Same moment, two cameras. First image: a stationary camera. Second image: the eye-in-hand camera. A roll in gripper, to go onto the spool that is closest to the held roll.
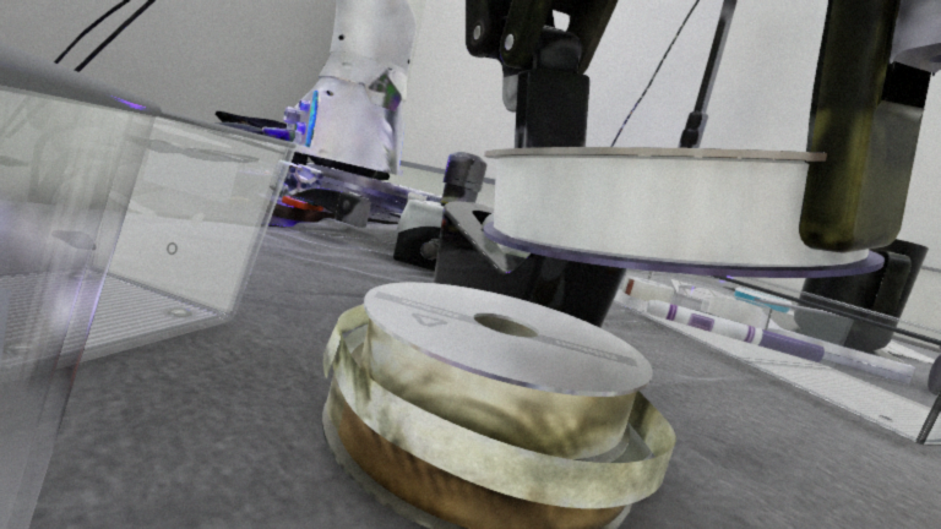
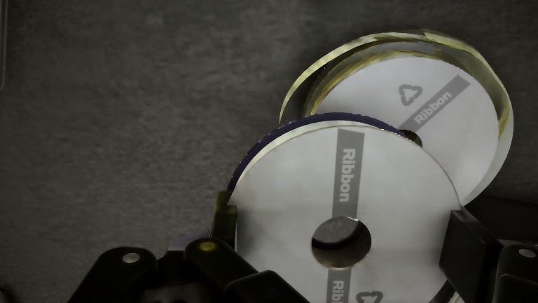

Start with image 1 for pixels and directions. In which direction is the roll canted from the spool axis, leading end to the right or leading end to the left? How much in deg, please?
right, 10.3°
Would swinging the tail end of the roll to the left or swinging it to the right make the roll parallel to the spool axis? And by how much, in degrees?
right, 10.3°
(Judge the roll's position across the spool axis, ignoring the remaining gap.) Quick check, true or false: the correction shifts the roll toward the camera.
False
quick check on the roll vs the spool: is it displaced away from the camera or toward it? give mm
toward the camera, 12.8 mm
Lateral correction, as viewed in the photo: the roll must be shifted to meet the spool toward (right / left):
Left
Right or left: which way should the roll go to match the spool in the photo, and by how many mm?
Left, 31.1 mm
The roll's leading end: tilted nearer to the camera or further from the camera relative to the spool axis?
further
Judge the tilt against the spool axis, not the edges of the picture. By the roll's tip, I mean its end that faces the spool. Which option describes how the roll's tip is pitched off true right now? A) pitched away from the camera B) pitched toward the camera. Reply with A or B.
A
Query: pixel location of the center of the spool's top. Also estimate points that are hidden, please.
(506, 323)
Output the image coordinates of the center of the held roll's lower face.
(655, 240)
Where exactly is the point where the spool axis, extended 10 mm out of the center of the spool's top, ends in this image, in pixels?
(515, 291)
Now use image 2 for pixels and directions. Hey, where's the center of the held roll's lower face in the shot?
(331, 217)
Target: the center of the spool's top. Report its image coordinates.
(399, 150)
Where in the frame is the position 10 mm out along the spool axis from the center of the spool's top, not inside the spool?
(404, 162)
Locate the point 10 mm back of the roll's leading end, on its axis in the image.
(336, 230)
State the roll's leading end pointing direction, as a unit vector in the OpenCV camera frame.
[-0.04, -0.32, 0.95]
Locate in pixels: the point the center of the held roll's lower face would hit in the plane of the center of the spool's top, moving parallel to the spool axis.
(324, 171)
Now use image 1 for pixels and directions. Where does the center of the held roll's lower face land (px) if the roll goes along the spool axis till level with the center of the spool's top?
(616, 370)
